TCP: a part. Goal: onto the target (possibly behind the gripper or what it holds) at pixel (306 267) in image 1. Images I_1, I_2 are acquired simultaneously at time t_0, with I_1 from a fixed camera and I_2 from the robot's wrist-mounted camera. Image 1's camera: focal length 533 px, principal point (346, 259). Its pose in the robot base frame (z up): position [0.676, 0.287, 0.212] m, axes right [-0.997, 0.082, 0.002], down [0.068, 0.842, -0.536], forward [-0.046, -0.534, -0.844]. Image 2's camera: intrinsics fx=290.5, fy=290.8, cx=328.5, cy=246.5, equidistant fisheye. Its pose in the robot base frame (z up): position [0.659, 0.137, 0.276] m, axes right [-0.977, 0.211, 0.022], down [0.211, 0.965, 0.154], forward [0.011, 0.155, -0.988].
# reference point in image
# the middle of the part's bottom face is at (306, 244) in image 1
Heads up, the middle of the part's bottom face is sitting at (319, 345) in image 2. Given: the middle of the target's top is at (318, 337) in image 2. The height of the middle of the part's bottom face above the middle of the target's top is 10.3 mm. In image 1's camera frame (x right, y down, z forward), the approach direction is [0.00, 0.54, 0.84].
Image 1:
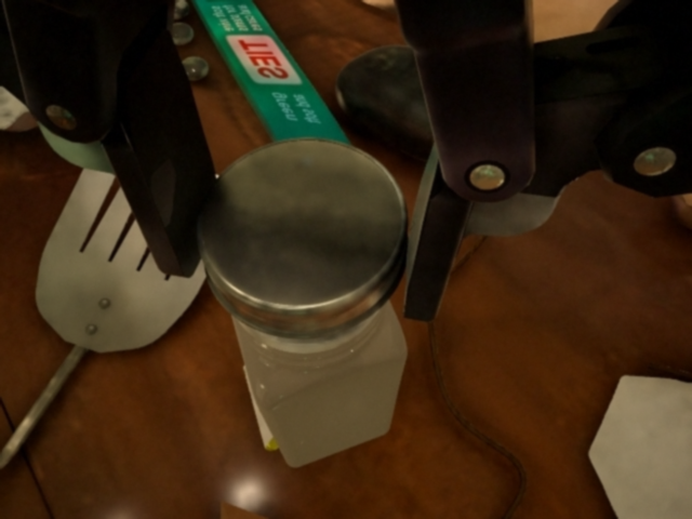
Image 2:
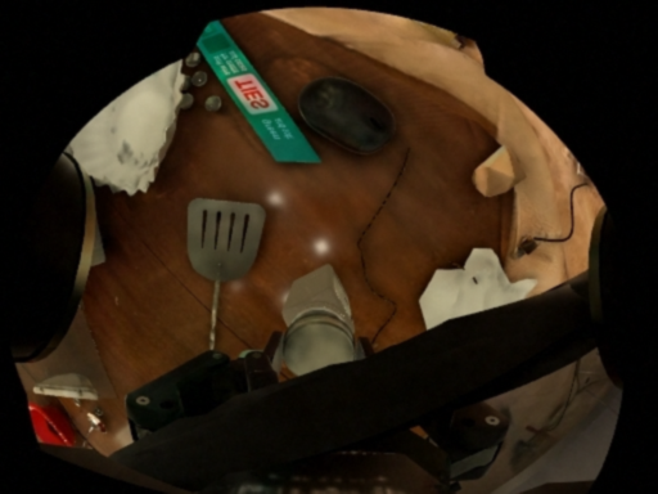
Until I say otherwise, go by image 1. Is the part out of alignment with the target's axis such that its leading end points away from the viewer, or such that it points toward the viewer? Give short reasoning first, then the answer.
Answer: If it were straight, the part would be seen about 34° from end-on
It's seen about 32° from end-on
Its rear end leans 34 - 32 = 2° toward the viewer, so its leading end points away from the viewer
So: Away

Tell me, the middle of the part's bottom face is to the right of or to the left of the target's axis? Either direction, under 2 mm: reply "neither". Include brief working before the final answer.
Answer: Leading end at (306, 244), target at (306, 267)
Gap along the axis ≈ 10.3 mm
Pushed straight on, it lands at (309, 269)
Its miss has a component of 2.3 px to the right
Scale that way ≈ 4.25 px/mm
Offset = 2.3 / 4.25 = 0.5 mm
So: neither

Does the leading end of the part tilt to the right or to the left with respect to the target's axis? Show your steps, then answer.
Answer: Leading end at (306, 244)
10 mm back along its center line: (302, 218)
If it were straight, that would be at (303, 217)
The difference has a component of 1.3 px to the left
At about 4.94 px/mm, that's 1.3 / 4.94 = 0.3 mm
Its rear end leans asin(0.3 / 10) = 2° that way, so its leading end points to the right
So: Right

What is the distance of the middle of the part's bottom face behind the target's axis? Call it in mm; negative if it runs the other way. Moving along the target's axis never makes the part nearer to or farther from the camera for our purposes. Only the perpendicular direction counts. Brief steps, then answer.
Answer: Image 1: leading end at (306, 244), target at (306, 267)
Image 2: leading end at (319, 345), target at (318, 337)
Let g be the gap along the axis, d the offset away from image 1's camera, and s the offset to the right in image 1
s ≈ 0.5 mm
In image 1 it looks 5.0 mm out along the axis: 0.53 g + 0.85 d = 5.0
In image 2 it looks 4.9 mm out along the axis: 0.45 g - 0.85 d - 0.26 s = 4.9
Solving: g = 10.2 mm, d = -0.5 mm
So: -0.5

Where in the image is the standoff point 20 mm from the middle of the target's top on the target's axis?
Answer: (300, 216)

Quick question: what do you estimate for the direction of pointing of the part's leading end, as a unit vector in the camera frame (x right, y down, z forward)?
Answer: [0.02, 0.50, 0.86]

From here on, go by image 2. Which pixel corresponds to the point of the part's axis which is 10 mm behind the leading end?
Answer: (318, 353)

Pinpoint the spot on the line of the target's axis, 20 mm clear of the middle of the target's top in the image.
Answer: (317, 352)

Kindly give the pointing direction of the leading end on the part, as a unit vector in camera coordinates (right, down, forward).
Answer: [-0.01, -0.20, 0.98]

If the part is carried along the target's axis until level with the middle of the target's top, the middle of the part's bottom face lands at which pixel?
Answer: (319, 337)
